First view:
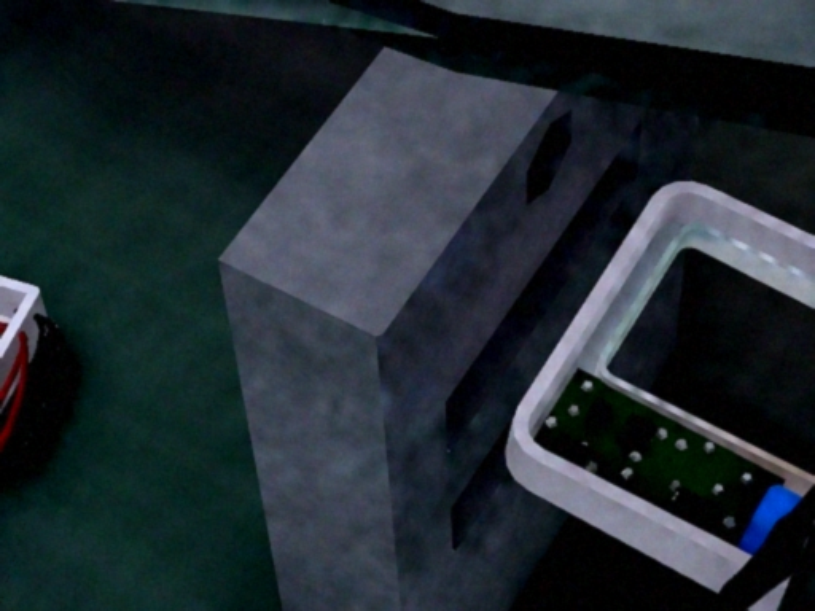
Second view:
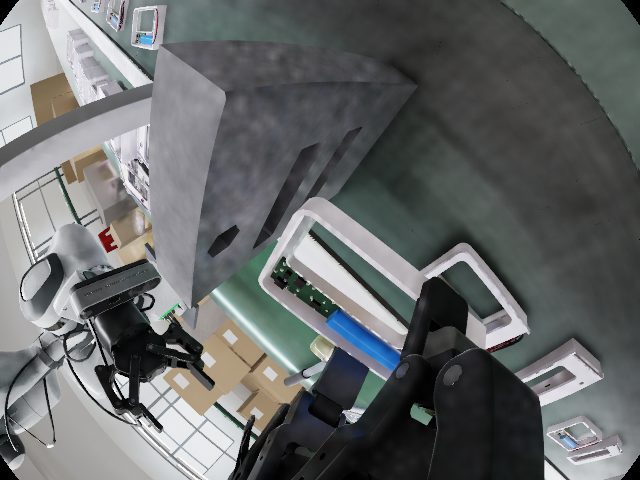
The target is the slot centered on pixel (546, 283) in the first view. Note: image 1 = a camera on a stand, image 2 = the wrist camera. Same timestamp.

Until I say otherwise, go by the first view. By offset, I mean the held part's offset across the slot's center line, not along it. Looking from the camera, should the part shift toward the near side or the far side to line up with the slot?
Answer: Far side
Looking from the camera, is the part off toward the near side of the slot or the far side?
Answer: Near side
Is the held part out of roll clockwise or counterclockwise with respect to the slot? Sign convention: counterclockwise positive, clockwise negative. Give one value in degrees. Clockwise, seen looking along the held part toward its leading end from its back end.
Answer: -2
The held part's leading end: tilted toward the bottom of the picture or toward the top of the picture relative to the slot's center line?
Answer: up
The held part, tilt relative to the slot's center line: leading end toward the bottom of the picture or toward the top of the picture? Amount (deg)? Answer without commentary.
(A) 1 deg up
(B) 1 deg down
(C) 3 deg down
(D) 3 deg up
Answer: D
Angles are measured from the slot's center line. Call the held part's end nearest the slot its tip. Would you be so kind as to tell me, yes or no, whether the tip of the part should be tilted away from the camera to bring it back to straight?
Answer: Yes
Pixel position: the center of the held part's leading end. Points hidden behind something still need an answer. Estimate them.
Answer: (582, 315)
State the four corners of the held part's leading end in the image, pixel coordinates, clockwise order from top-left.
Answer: (663, 179), (651, 215), (497, 458), (505, 425)
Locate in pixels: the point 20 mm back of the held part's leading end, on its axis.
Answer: (689, 371)
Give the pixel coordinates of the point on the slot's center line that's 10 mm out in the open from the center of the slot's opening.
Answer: (597, 307)
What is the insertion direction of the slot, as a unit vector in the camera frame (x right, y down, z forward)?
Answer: [-0.85, -0.41, 0.32]
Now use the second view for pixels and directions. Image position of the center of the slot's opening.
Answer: (283, 202)
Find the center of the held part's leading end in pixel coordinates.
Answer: (279, 243)
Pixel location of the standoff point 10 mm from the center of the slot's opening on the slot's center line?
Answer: (299, 217)
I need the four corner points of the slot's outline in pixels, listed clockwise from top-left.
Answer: (301, 149), (327, 139), (272, 235), (251, 250)
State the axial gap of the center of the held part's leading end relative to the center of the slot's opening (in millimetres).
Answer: 11.9
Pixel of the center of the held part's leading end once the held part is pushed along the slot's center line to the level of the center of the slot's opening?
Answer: (260, 225)
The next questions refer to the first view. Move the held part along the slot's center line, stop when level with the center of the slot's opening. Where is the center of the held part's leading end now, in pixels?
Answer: (520, 286)
